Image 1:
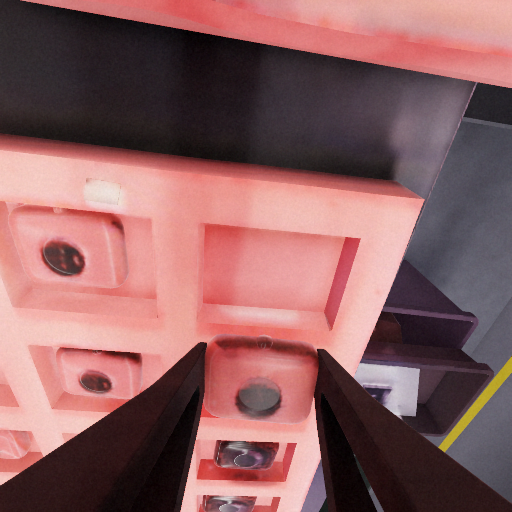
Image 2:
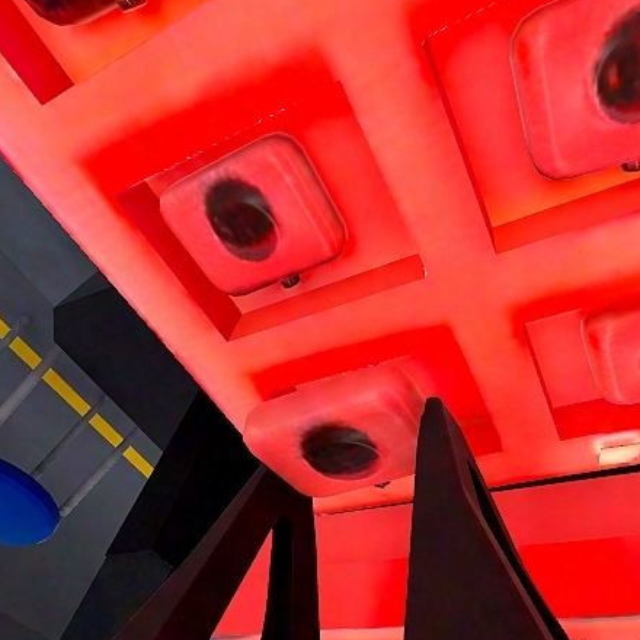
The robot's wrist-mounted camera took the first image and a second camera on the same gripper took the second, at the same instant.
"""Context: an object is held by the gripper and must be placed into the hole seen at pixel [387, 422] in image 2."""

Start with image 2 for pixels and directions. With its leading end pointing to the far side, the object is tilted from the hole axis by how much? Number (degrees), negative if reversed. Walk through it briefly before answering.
Leading end at (348, 422)
10 mm back along its center line: (347, 460)
If it were straight, that would be at (342, 458)
The difference has a component of 2.3 px to the far side
At about 2.74 px/mm, that's 2.3 / 2.74 = 0.8 mm
Its back end leans asin(0.8 / 10) = 5° that way, so its leading end points to the near side
Final answer: -5
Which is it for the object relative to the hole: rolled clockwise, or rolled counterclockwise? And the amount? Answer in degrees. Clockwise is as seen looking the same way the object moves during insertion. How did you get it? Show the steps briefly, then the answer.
Across its leading end, its midline runs from (276, 444) to (427, 398)
Matched to the hole, that would run from (276, 444) to (428, 399)
So it's rolled about 1° counterclockwise
Final answer: 1 deg counterclockwise
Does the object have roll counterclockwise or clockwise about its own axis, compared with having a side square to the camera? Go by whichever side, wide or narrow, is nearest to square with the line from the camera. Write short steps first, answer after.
Across its leading end, its midline runs from (276, 444) to (427, 398)
Square to the camera, that would run from (262, 421) to (432, 423)
So it's rolled about 28° counterclockwise
Final answer: counterclockwise
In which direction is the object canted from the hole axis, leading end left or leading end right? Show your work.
Leading end at (348, 422)
10 mm back along its center line: (347, 460)
If it were straight, that would be at (342, 458)
The difference has a component of 5.6 px right
At about 4.45 px/mm, that's 5.6 / 4.45 = 1.3 mm
Its back end leans asin(1.3 / 10) = 7° that way, so its leading end points left
Final answer: left
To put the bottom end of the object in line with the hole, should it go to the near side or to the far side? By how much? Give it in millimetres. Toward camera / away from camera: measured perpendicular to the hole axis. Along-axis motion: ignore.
24.5 mm to the far side
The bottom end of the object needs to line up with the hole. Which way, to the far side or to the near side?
far side
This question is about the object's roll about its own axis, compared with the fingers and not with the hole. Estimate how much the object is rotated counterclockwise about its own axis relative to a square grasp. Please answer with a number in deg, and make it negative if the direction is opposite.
-3
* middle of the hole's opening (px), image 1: (272, 283)
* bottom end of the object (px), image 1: (259, 372)
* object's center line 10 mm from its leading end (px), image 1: (259, 393)
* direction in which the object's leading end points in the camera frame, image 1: [0.03, -0.35, 0.94]
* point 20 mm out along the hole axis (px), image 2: (382, 479)
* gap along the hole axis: 22.6 mm
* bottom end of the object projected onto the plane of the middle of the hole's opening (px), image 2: (359, 360)
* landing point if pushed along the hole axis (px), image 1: (258, 330)
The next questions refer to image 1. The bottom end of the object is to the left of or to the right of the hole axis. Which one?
left
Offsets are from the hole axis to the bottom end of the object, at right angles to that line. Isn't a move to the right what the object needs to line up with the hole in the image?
Yes
